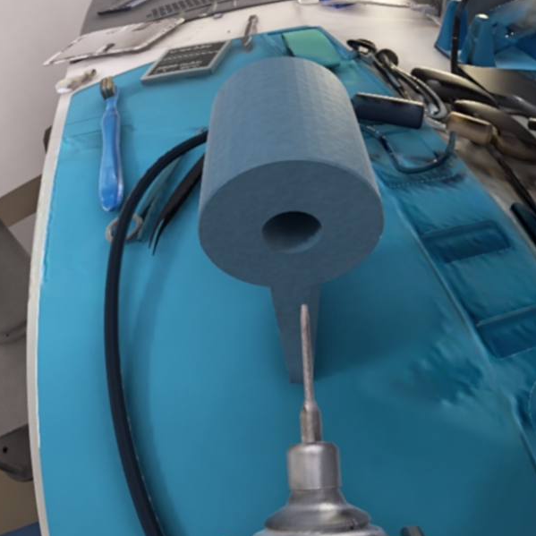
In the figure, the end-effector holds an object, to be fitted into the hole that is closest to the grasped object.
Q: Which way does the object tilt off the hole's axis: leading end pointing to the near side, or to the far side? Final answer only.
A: near side
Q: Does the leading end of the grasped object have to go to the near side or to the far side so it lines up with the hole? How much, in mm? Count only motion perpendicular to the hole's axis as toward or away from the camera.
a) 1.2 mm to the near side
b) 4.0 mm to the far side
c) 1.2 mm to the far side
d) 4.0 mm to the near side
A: d
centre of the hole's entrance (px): x=291, y=233
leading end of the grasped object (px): x=304, y=304
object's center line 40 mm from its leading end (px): x=316, y=520
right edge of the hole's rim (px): x=322, y=230
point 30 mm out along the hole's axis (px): x=304, y=363
